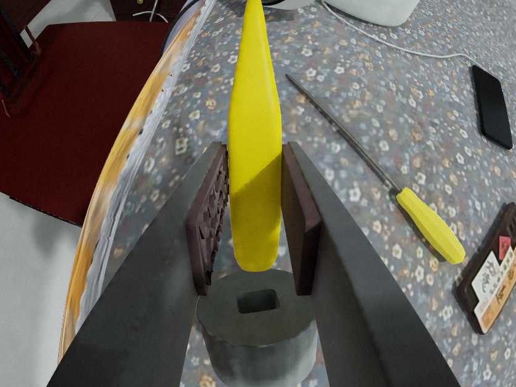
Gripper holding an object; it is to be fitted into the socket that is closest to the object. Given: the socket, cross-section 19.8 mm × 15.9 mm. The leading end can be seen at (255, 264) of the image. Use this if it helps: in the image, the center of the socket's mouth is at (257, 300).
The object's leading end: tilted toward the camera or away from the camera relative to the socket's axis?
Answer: Away
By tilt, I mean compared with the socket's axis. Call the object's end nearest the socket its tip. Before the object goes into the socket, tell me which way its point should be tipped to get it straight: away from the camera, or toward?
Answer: Toward
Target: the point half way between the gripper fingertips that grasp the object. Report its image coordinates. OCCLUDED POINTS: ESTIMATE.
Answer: (254, 168)
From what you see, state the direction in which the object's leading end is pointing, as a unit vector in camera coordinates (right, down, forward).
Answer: [0.00, 0.96, 0.27]
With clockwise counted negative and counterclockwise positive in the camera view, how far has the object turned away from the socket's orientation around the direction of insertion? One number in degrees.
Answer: -6°
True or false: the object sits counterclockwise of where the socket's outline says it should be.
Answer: False.
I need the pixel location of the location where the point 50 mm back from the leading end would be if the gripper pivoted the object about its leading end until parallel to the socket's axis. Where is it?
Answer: (245, 143)
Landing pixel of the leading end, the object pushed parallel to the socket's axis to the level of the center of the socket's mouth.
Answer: (259, 307)
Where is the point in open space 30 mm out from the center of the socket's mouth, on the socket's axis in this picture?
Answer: (252, 247)
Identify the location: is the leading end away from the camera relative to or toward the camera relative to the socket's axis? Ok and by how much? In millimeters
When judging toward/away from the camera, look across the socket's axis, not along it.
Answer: Toward, 5.3 mm
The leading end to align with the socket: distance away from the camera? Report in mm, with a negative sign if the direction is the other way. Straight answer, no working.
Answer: 5.3
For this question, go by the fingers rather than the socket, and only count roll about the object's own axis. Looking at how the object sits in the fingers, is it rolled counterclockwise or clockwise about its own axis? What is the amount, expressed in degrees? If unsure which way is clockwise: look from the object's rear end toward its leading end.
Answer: Counterclockwise, 3°
